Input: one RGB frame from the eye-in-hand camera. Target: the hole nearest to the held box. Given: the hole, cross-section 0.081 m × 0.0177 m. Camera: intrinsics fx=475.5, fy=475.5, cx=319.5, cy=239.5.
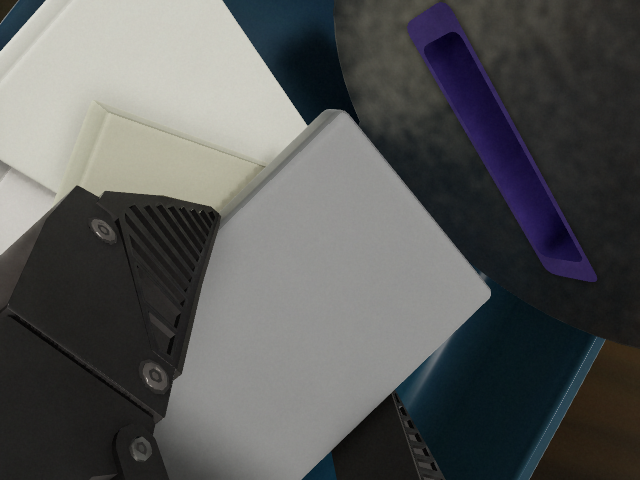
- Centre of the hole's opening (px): (504, 157)
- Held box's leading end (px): (417, 204)
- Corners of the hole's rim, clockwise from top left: (420, 47), (456, 28), (585, 263), (541, 256)
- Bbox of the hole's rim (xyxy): [420, 28, 585, 263]
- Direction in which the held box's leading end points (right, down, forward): [0.72, -0.69, 0.00]
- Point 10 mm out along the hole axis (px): (482, 177)
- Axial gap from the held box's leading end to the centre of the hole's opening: 28 mm
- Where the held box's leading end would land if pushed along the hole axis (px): (478, 151)
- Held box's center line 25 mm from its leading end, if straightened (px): (357, 256)
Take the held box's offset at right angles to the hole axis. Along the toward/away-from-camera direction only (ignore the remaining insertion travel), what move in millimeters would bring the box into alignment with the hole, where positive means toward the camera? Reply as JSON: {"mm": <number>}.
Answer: {"mm": 8}
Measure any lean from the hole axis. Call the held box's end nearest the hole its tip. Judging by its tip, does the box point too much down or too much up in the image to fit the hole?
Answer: up
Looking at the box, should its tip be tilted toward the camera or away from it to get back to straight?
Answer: away
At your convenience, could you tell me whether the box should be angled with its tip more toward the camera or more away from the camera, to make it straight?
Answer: Away
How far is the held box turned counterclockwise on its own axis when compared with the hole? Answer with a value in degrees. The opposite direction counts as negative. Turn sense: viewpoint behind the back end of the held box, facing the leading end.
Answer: -5.3
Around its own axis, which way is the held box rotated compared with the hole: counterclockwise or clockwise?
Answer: Clockwise
